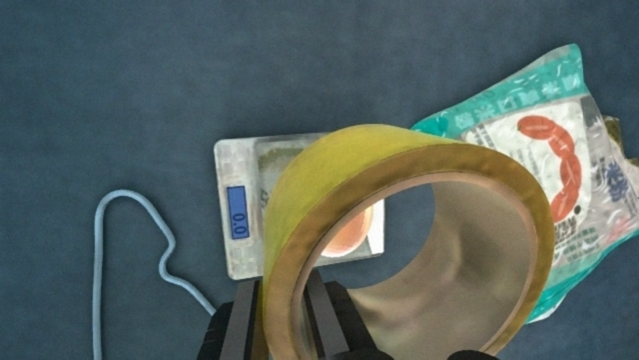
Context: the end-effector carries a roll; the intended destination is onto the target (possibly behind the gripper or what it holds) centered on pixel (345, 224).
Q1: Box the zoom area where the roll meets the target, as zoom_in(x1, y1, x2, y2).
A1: zoom_in(150, 20, 490, 360)
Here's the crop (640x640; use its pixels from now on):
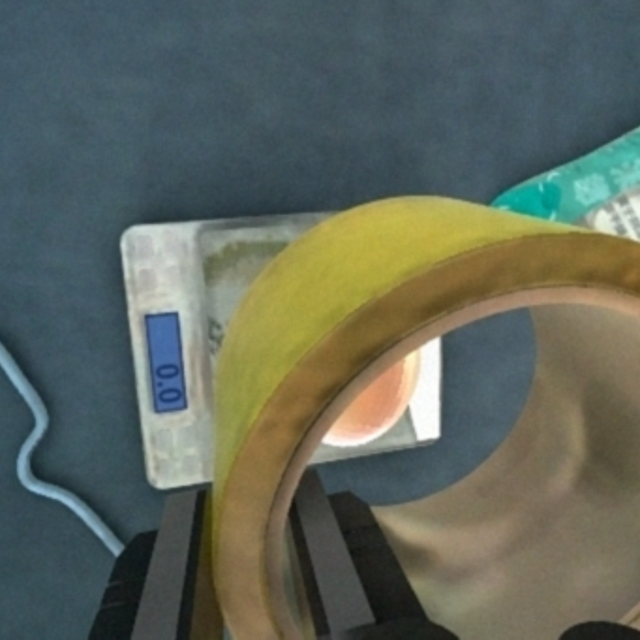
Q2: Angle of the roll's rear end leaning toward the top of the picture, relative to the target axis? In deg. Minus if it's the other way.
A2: -9.1
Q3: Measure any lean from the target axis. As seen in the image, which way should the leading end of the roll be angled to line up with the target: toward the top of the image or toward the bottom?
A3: bottom
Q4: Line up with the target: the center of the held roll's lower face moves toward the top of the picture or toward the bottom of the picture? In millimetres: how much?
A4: 4.9 mm down
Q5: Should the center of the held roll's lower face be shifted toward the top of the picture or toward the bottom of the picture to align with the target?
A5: down
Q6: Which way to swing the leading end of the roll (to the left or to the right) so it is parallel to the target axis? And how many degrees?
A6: 0.4° right
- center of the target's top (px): (368, 385)
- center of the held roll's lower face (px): (403, 384)
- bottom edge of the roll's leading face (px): (389, 533)
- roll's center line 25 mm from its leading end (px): (444, 436)
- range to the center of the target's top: 14.8 cm
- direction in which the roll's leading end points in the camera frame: [-0.20, -0.31, 0.93]
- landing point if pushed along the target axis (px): (385, 368)
